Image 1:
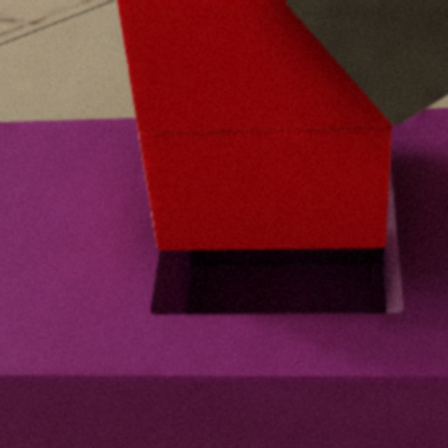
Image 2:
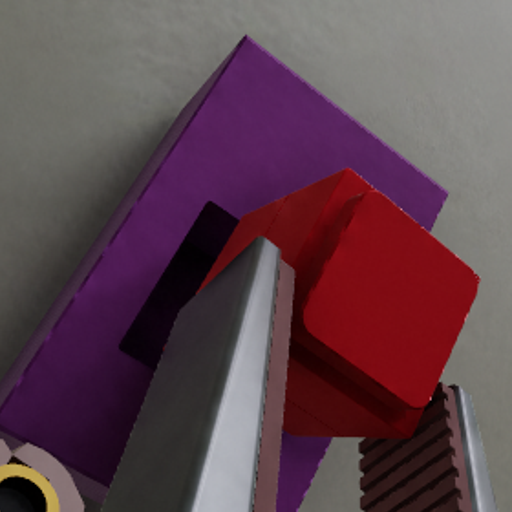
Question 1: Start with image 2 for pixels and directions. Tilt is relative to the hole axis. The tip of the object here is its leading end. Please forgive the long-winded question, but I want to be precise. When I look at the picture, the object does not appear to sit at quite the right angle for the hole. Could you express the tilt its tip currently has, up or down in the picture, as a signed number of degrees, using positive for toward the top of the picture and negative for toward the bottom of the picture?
+3.9°
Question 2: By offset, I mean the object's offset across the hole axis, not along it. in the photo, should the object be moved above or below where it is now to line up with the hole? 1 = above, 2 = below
1
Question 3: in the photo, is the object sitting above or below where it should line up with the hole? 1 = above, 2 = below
2
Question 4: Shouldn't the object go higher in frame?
Yes
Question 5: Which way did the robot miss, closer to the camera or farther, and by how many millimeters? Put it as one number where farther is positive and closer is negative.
+3.2 mm
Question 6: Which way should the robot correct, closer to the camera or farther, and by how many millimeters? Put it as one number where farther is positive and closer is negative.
-3.2 mm
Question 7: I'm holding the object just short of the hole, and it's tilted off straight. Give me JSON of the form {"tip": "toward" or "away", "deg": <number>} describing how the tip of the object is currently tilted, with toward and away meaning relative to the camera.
{"tip": "toward", "deg": 3.2}
